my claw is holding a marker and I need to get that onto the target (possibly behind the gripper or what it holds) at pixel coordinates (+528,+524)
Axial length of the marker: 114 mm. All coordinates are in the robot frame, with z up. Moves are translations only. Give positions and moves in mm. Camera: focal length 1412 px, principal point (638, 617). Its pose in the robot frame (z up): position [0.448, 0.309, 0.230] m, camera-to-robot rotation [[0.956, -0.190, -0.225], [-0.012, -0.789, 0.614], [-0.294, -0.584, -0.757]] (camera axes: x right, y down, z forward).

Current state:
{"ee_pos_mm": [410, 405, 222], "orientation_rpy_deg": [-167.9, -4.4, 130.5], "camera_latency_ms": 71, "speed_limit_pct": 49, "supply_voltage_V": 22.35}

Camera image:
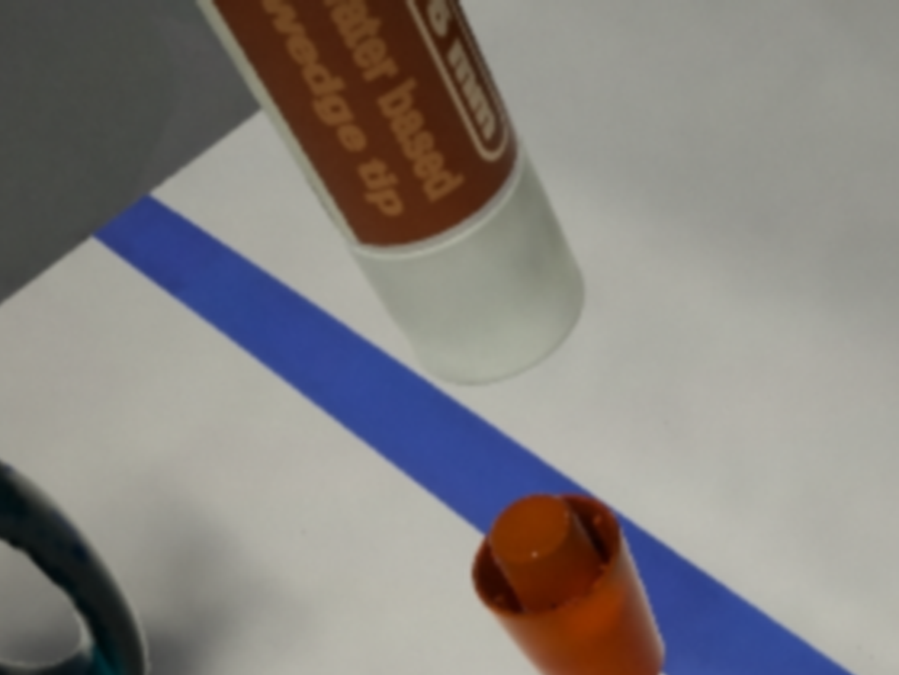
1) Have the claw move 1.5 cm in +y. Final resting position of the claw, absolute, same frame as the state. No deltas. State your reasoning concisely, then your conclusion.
Now at [410, 405, 222]
Move by [0, 15, 0]
x: 410 + 0 = 410
y: 405 + 15 = 420
z: 222 + 0 = 222
Final answer: [410, 420, 222]
